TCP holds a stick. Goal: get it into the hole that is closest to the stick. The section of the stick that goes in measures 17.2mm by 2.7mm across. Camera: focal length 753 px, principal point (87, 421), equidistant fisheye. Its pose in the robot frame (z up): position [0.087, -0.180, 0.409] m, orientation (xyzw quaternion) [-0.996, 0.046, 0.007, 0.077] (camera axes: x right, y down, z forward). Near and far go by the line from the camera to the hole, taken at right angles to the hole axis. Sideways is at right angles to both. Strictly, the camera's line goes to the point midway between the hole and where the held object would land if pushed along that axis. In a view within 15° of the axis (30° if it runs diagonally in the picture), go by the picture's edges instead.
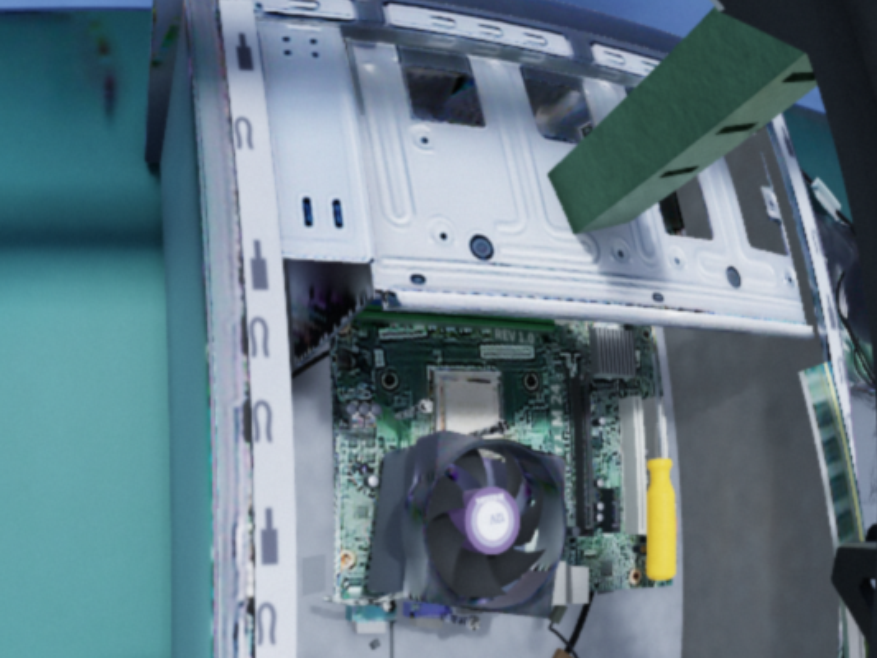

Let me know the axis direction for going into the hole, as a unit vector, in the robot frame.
[-0.16, 0.99, 0.00]

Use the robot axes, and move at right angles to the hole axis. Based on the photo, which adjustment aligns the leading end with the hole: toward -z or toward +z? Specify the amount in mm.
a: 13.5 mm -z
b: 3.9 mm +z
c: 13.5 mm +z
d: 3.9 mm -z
b

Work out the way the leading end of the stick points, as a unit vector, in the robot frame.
[-0.09, 0.99, -0.04]

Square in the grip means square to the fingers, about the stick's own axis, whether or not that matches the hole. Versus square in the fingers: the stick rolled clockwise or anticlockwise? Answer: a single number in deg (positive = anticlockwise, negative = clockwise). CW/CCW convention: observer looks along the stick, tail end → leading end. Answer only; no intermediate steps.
-1

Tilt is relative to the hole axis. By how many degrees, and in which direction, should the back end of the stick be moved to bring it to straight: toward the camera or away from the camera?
5°, away from the camera

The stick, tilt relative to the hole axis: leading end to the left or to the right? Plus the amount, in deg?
0 deg

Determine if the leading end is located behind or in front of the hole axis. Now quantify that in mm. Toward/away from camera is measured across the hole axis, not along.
Unclear from this view: somewhere between 4.0 mm in front and 7.0 mm behind. I'd look again from closer, or from another side.

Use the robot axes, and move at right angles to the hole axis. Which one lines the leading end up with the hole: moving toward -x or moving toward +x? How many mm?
1.8 mm +x

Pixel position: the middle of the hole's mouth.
(737, 128)

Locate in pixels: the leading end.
(814, 366)

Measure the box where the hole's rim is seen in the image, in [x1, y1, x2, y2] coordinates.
[714, 122, 759, 135]

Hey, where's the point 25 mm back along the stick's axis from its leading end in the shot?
(832, 440)

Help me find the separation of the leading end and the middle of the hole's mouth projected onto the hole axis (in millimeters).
83.1

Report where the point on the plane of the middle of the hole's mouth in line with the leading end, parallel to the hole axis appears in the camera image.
(727, 133)
